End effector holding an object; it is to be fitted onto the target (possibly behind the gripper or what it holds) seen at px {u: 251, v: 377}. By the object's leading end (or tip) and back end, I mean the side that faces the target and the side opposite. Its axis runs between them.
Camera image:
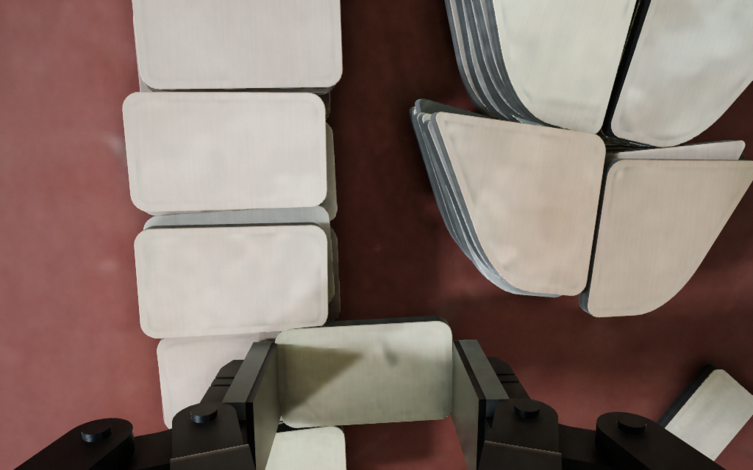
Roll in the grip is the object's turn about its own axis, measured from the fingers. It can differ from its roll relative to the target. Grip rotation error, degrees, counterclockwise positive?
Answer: +3°
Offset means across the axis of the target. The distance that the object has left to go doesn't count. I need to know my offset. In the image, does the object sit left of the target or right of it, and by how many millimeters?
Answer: Right of it, 31.6 mm
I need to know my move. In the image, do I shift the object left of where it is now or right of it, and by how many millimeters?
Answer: Left of it, 31.6 mm
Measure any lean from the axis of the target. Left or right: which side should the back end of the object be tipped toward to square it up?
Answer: Right
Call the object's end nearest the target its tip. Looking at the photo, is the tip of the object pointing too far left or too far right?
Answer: It's pointing too far right.
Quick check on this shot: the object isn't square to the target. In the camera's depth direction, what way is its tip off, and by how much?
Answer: Away from the camera, 2°
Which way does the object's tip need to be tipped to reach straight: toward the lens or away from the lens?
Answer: Toward the lens, by 2°.
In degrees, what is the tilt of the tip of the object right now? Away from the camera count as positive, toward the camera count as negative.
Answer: +2°
